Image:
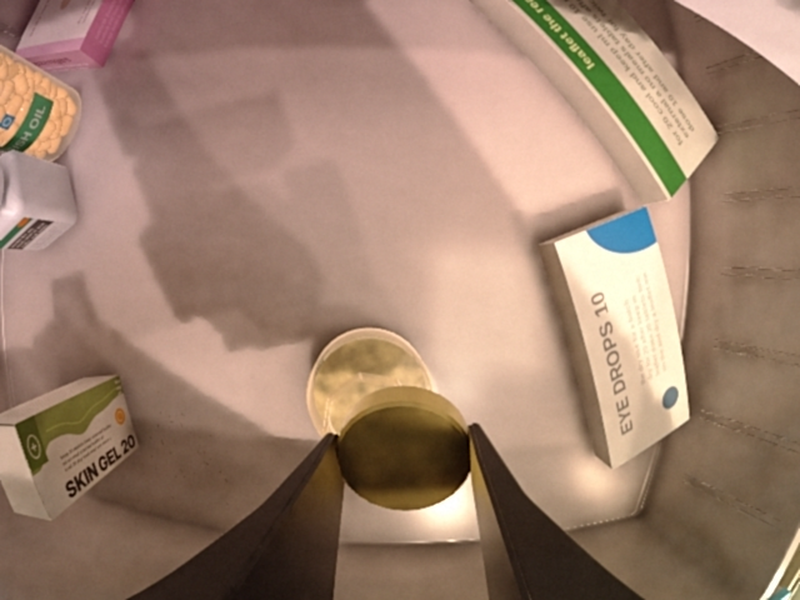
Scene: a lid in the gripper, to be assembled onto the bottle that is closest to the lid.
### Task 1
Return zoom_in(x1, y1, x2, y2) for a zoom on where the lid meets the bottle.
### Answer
zoom_in(270, 330, 520, 580)
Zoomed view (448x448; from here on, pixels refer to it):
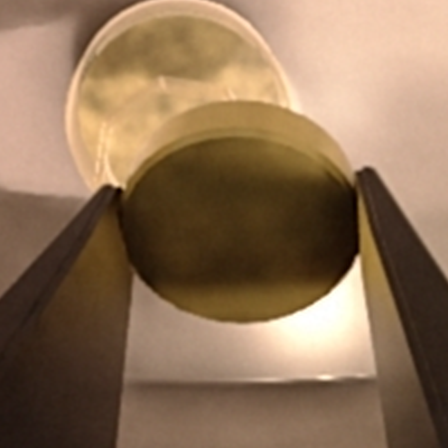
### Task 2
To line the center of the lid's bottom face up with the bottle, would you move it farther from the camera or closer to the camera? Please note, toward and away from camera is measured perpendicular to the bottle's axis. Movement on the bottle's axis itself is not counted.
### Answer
Closer
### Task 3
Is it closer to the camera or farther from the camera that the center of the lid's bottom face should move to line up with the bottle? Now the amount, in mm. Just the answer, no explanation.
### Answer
Closer, 2 mm
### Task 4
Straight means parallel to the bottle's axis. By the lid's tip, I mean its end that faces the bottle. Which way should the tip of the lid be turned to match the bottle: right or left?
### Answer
Left
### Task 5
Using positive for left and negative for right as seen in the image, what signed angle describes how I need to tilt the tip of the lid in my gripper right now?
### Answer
8°
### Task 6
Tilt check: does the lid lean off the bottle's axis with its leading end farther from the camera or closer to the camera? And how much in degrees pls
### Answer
Closer, 7°
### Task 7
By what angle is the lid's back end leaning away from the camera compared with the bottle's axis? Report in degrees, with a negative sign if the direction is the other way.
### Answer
7
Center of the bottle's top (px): (181,168)
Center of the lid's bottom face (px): (241,203)
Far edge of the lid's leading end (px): (253,289)
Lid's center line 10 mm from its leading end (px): (239,239)
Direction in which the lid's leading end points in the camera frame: [0.05, -0.21, 0.98]
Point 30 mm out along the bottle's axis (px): (185,251)
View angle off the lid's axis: 33°
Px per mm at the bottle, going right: 5.7
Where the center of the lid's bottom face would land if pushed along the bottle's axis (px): (235,174)
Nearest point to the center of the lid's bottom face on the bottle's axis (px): (182,196)
